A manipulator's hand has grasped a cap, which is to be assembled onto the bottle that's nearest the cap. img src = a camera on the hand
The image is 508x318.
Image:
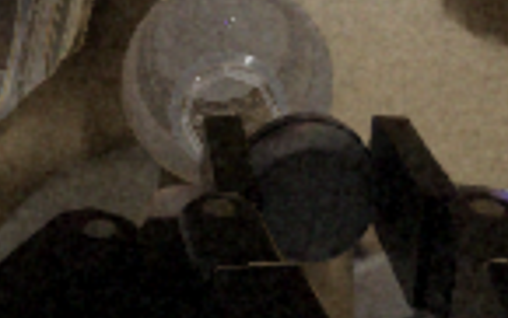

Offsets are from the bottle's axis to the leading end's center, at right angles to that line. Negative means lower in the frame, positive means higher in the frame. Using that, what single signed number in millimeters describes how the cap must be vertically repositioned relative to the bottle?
+5 mm

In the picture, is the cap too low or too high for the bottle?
It's too low in the picture.

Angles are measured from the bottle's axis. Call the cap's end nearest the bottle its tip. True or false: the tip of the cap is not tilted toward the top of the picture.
False
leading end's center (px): (302, 180)
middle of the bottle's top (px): (229, 118)
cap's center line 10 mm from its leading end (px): (311, 203)
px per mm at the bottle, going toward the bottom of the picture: 3.9

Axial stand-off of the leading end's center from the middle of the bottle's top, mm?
Unclear when looking along the axis: about 33 to 55 mm. A side view would help.
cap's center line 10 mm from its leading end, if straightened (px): (308, 194)
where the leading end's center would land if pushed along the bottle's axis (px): (284, 137)
